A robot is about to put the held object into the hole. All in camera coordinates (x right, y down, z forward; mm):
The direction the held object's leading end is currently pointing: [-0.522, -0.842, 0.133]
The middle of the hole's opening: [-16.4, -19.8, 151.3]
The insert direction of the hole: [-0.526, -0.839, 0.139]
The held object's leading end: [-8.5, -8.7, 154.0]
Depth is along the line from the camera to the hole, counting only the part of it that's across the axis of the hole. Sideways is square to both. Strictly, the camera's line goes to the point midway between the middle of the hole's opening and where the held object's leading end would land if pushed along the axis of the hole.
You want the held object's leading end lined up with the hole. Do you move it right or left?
Left
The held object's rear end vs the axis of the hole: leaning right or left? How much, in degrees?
0°
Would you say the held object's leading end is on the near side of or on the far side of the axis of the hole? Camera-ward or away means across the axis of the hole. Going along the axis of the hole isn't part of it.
Far side
